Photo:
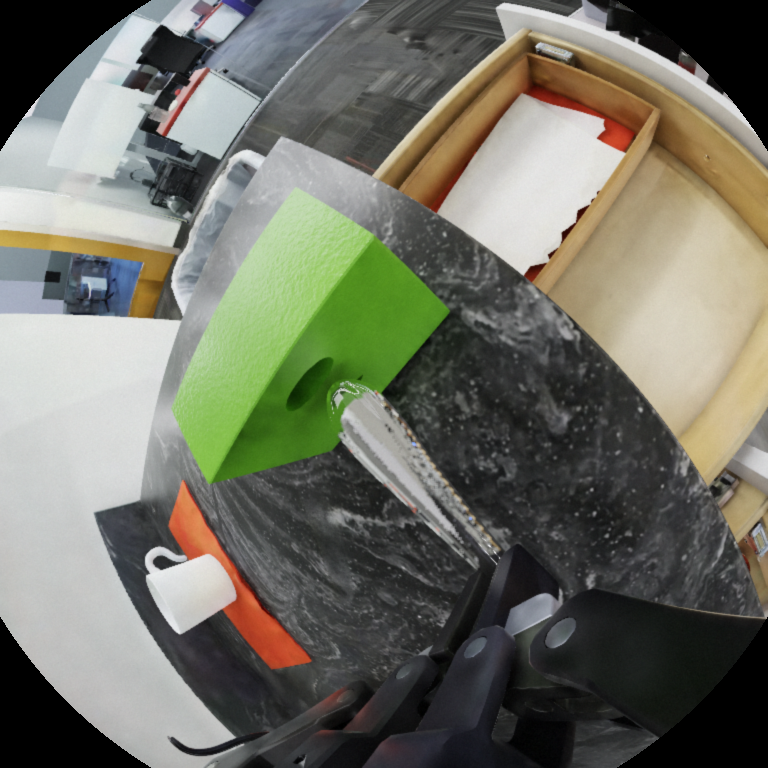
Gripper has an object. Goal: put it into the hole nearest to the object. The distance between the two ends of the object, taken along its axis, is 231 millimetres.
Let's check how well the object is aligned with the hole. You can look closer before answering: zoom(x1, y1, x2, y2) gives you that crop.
zoom(220, 280, 470, 530)
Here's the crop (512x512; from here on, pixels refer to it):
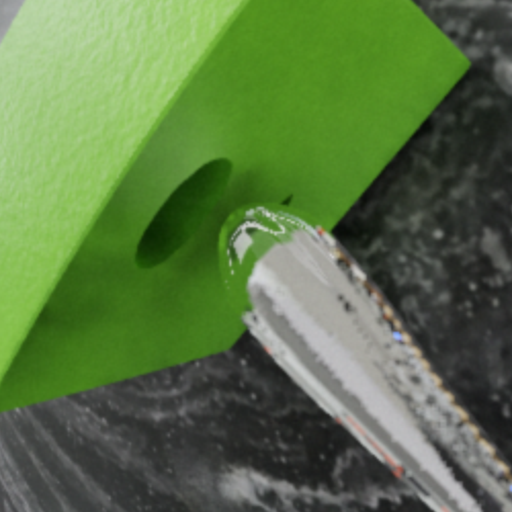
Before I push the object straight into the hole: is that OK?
No. Move the object 6.2 mm left and 6.8 mm to the near side. Then guide it straight in.
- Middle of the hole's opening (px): x=182, y=216
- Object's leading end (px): x=232, y=216
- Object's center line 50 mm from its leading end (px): x=437, y=442
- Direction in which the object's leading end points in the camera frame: [-0.66, -0.68, 0.34]
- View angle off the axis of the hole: 62°
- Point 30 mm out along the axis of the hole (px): x=302, y=356
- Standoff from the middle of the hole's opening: 2.8 mm
